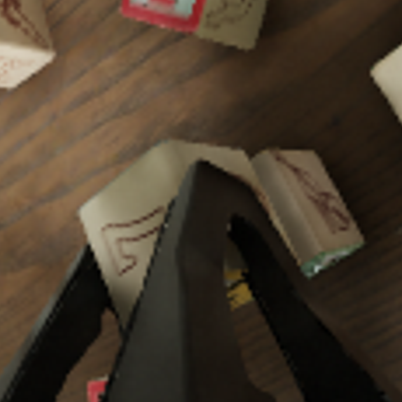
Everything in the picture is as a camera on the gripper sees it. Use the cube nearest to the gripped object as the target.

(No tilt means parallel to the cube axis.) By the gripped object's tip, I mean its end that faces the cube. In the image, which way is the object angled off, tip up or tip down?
Tip down
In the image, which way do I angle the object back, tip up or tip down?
Tip up
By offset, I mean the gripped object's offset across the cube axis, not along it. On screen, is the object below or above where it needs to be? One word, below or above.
below
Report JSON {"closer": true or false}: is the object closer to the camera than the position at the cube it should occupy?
{"closer": true}
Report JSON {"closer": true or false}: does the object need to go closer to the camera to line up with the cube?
{"closer": false}
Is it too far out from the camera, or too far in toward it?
Too far in toward the camera, 2 mm.
